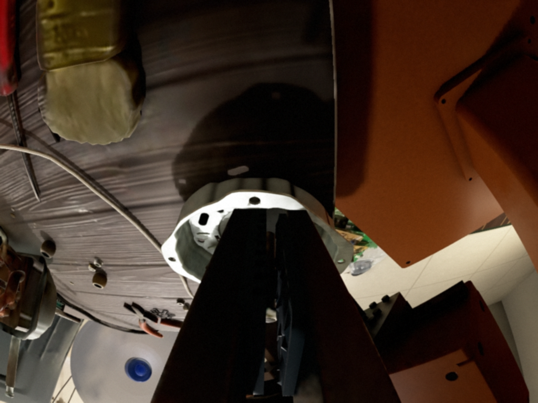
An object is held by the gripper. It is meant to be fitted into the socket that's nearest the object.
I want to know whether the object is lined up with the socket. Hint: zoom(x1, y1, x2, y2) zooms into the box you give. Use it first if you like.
zoom(170, 140, 340, 310)
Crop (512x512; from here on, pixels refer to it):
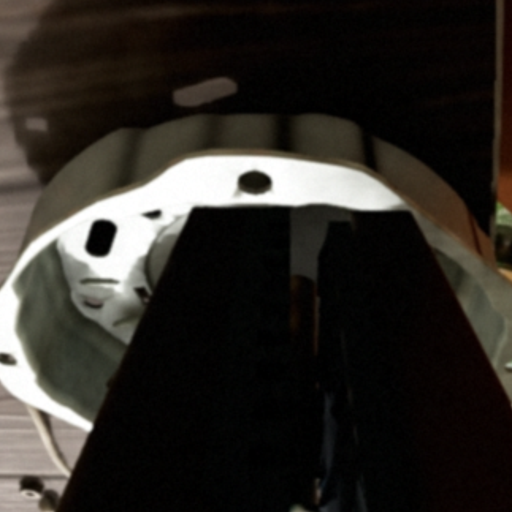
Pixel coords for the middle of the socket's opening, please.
(255, 182)
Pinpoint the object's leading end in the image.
(297, 282)
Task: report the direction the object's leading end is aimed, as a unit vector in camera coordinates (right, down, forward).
[0.01, -0.72, 0.69]
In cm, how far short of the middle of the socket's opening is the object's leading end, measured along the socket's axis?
1.74 cm
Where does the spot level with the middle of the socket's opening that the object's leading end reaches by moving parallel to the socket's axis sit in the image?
(296, 172)
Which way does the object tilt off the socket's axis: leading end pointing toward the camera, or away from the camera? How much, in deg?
0°
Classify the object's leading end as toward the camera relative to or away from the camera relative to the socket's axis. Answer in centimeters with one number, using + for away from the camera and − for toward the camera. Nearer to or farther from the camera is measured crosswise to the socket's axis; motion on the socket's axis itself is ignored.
-0.20
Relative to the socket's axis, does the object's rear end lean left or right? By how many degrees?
1° left
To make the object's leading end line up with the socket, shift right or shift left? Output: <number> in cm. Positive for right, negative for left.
-0.53
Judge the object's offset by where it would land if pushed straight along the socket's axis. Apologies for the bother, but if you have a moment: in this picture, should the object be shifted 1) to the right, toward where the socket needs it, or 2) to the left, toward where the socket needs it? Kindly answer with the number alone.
2
